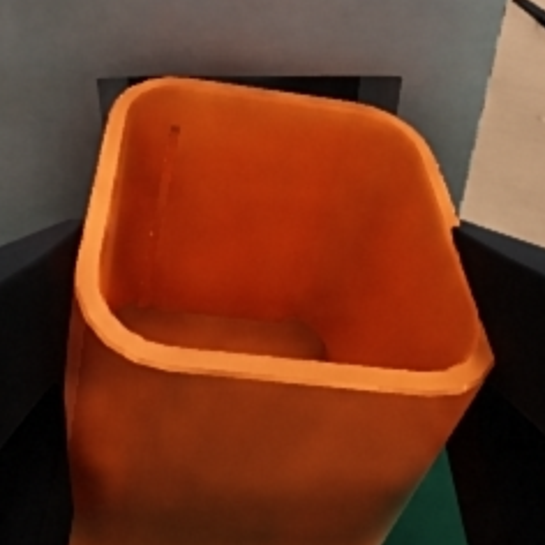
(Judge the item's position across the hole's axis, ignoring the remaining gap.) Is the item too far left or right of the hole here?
left
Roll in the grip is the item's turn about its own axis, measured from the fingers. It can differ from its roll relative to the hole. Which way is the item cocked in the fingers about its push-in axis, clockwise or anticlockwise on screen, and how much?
clockwise, 11°
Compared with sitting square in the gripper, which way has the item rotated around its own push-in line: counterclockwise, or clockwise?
It has rotated clockwise, by 11 degrees.
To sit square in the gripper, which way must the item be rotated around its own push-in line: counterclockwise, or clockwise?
It must be rotated counterclockwise, by 11 degrees.
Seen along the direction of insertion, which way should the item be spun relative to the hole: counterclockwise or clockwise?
It should be spun counterclockwise.
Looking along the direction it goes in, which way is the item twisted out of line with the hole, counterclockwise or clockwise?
It's twisted 11° clockwise out of line.
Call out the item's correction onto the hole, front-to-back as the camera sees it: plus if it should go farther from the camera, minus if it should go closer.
+1.1 mm
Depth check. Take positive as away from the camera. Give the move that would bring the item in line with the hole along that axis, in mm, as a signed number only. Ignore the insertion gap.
+1.1
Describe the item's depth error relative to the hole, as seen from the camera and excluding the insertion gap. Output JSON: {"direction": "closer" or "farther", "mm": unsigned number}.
{"direction": "closer", "mm": 1.1}
